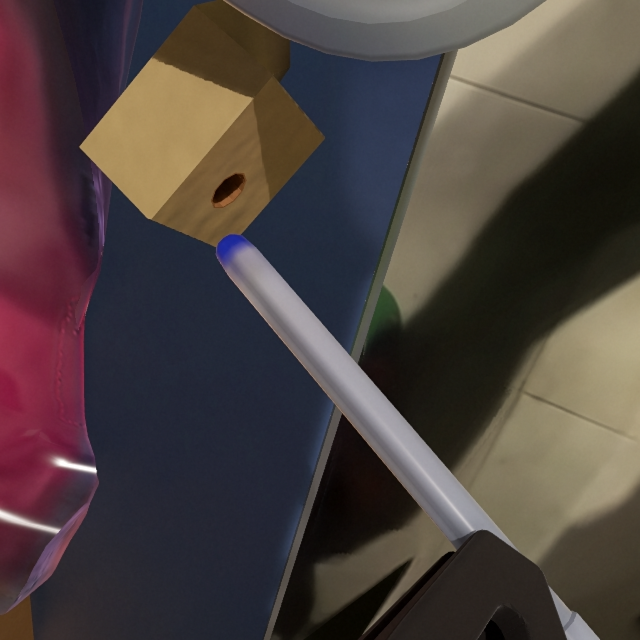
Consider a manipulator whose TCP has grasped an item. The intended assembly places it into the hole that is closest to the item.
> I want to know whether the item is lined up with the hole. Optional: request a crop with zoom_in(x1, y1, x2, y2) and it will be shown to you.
zoom_in(100, 150, 320, 370)
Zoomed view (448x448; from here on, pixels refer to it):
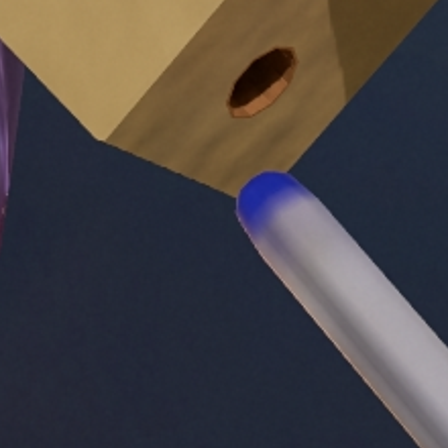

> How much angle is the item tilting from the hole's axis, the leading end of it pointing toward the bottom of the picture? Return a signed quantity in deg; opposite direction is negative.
-4

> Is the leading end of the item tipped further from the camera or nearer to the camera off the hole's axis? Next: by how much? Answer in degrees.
0°

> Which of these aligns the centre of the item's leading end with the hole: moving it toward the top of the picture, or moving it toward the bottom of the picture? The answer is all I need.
up

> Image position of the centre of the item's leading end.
[256, 188]

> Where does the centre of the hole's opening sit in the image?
[262, 82]

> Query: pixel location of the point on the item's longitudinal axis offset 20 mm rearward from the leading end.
[367, 318]

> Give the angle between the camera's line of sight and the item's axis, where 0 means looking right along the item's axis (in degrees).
64°

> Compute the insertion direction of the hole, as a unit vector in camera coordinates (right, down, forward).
[-0.68, -0.68, 0.27]

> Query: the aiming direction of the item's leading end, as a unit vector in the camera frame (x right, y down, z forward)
[-0.63, -0.73, 0.27]

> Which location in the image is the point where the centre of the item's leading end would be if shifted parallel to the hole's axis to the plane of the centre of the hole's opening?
[205, 137]

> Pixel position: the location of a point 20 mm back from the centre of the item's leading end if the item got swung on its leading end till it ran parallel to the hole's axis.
[376, 309]
